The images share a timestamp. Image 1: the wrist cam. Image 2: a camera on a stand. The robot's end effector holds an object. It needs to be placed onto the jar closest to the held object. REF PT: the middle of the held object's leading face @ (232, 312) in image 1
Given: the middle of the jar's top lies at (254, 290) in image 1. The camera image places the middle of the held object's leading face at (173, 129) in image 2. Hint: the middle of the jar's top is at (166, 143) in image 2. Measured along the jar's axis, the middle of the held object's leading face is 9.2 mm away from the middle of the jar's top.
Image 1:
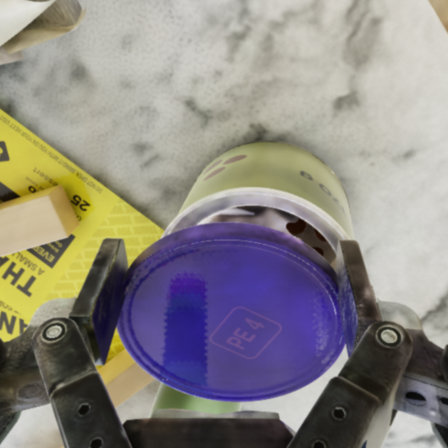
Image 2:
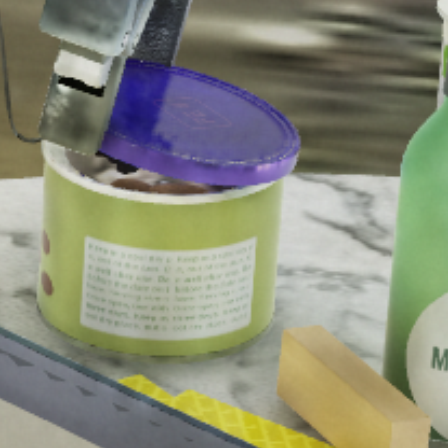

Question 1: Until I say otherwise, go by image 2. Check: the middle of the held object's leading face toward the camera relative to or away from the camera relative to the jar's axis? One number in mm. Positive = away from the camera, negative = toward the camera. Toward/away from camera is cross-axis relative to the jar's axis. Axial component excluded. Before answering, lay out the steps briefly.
Image 2: leading end at (173, 129), jar at (166, 143)
Image 1: leading end at (232, 312), jar at (254, 290)
Let g be the gap along the axis, d the offset away from image 2's camera, and s the offset to the right in image 2
s ≈ 2.0 mm
In image 2 it looks 5.0 mm out along the axis: 0.91 g + 0.41 d = 5.0
In image 1 it looks -7.0 mm across the axis (right is positive): 0.92 d + 0.4 s = -7.0
Solving: g = 9.3 mm, d = -8.5 mm
Answer: -8.5
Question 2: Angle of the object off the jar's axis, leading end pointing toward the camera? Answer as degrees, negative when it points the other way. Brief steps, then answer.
If it were straight, the object would be seen about 66° from end-on
It's seen about 69° from end-on
Its rear end leans 69 - 66 = 3° away from the camera, so its leading end points toward the camera
Answer: +3
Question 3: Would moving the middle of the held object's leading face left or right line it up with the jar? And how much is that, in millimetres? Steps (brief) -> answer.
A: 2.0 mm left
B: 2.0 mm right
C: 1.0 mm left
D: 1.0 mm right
Leading end at (173, 129), jar at (166, 143)
Gap along the axis ≈ 9.2 mm
Pushed straight on, it lands at (171, 154)
Its miss has a component of 5.9 px right
Scale that way ≈ 2.92 px/mm
Offset = 5.9 / 2.92 = 2.0 mm
Answer: A
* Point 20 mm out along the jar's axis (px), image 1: (249, 323)
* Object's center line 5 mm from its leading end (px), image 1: (231, 323)
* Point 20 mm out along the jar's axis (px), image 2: (169, 90)
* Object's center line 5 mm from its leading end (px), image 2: (176, 116)
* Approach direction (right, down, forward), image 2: [-0.05, 0.91, 0.41]
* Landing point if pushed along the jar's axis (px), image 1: (235, 298)
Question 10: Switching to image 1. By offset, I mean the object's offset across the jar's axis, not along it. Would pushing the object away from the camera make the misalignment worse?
Yes
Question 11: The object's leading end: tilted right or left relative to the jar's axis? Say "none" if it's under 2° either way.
Left
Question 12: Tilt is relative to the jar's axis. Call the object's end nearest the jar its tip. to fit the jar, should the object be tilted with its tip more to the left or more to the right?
right
